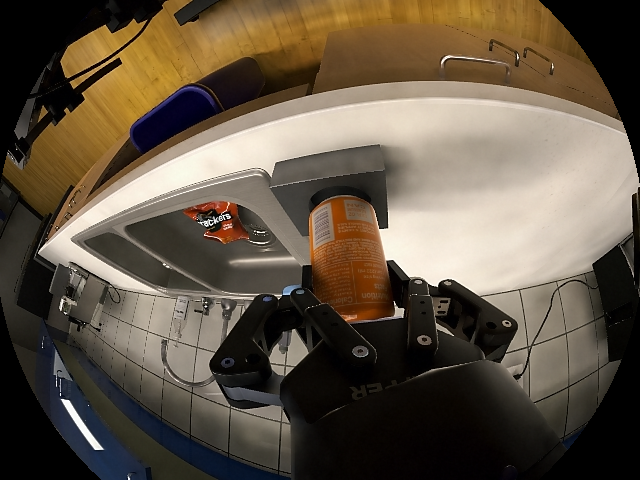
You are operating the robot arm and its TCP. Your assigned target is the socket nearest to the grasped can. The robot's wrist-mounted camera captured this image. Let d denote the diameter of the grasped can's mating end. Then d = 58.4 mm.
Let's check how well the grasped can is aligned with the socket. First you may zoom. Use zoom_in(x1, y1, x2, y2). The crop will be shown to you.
zoom_in(210, 130, 430, 350)
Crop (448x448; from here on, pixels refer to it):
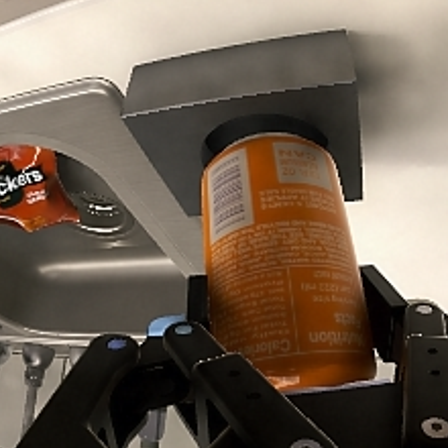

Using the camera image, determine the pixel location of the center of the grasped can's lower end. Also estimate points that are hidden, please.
(267, 168)

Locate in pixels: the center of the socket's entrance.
(266, 158)

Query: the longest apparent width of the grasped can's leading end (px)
111 px

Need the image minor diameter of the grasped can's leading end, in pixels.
67 px

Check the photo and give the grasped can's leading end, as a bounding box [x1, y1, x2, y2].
[211, 130, 322, 199]

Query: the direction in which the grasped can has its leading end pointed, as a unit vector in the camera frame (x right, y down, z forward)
[-0.06, -0.86, 0.51]

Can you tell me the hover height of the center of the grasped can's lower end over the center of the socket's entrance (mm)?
5.4 mm

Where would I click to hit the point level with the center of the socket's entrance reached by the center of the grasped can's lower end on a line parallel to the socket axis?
(267, 158)

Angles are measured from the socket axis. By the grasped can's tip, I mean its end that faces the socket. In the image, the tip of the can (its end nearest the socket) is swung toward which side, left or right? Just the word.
left
